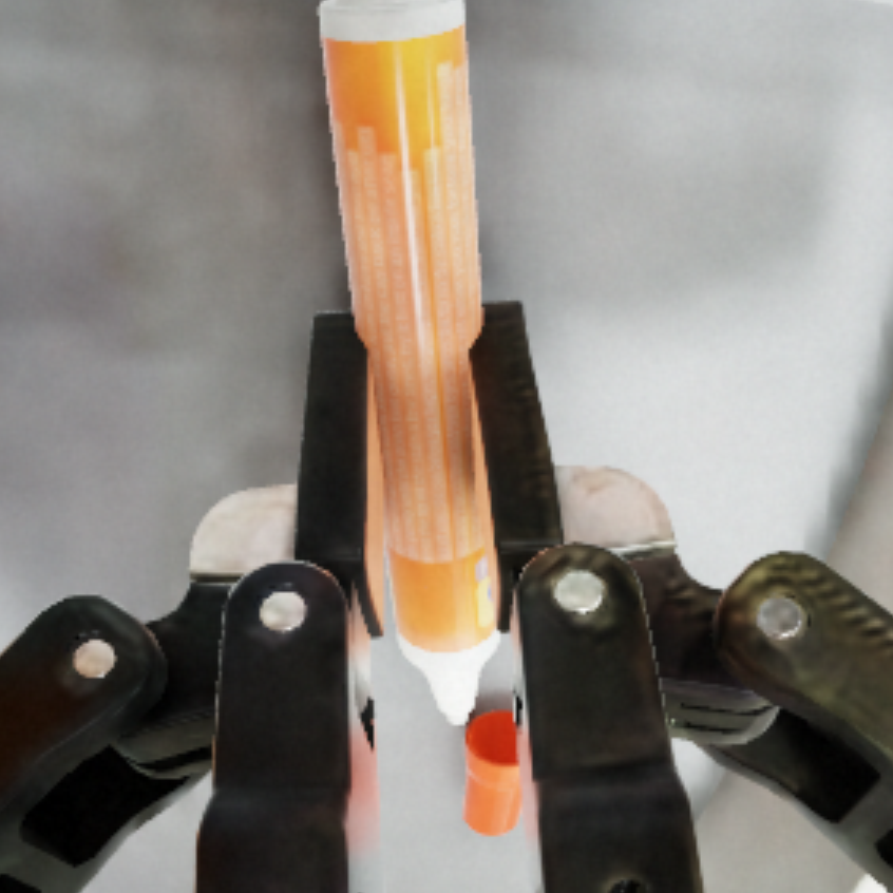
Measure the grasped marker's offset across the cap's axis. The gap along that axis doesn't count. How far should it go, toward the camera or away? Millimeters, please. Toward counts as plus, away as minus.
-5.2 mm
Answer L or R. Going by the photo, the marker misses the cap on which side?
L
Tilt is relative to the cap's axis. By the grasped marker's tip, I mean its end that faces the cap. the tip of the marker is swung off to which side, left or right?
right
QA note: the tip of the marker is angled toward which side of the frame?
Right
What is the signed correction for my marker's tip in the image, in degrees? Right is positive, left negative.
-7°
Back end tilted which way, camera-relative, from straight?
Toward the camera.
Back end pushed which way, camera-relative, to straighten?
Away from the camera.
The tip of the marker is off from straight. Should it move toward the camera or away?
toward
